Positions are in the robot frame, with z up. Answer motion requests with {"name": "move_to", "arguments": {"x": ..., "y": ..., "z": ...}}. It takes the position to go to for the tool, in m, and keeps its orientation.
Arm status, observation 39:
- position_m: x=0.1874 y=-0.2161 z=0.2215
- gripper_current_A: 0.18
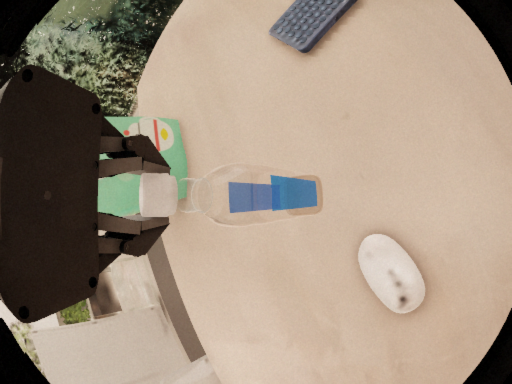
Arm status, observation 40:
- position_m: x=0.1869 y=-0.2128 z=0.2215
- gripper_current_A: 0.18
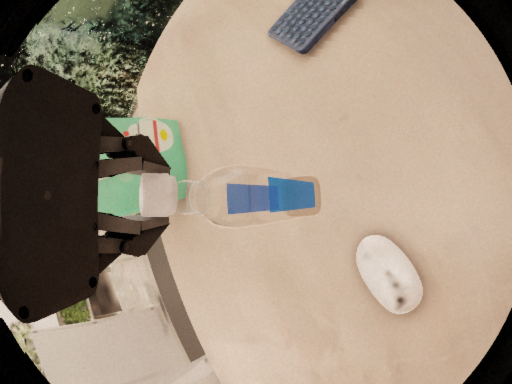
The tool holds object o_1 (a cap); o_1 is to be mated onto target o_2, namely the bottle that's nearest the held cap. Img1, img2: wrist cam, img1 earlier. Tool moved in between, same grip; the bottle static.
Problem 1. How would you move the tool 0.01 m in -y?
{"name": "move_to", "arguments": {"x": 0.1869, "y": -0.2228, "z": 0.2215}}
